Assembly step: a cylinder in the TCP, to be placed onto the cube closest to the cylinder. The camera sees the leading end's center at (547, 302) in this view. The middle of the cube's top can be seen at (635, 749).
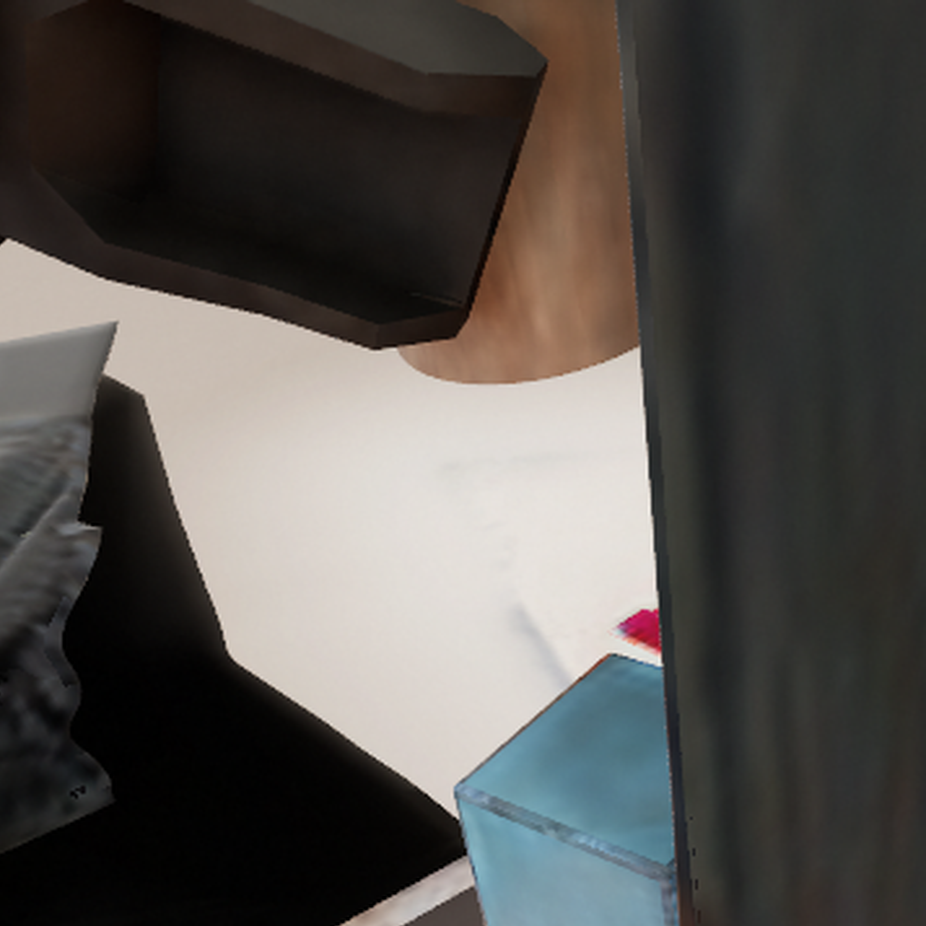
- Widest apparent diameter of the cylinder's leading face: 319 px
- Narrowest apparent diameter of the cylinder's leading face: 139 px
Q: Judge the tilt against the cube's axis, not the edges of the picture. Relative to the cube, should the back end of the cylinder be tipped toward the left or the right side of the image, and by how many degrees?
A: Toward the right side, 3 degrees
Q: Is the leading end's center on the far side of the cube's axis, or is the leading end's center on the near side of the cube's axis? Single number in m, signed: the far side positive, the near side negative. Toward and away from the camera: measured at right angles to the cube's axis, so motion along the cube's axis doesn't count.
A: 0.0091
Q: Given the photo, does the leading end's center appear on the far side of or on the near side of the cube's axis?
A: Far side
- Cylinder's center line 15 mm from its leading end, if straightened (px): (523, 126)
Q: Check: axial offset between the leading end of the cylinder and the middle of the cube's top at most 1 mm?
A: No
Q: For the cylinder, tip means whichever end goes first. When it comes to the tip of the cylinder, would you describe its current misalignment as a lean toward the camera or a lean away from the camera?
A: Away
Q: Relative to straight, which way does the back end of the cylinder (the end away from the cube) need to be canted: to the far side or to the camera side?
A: Far side
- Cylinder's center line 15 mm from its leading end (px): (513, 133)
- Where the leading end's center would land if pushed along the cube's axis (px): (603, 705)
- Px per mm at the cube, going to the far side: 5.6
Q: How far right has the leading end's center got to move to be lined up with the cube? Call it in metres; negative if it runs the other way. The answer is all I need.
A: 0.0029
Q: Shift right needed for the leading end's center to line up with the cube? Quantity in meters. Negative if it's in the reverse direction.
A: 0.0029
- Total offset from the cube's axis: 0.0095 m
